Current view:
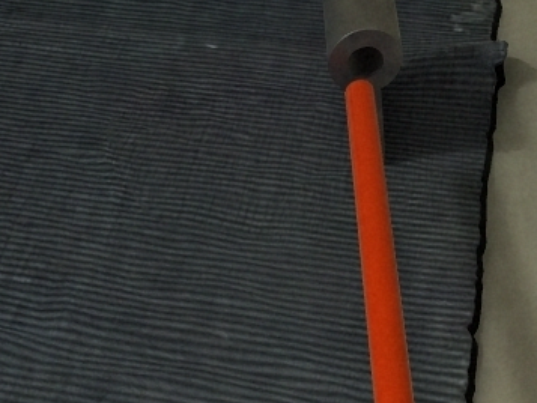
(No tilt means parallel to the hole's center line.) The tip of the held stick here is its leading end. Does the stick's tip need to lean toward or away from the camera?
It needs to lean toward the camera.

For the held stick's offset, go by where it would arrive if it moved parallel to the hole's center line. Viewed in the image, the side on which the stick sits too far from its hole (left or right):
Left
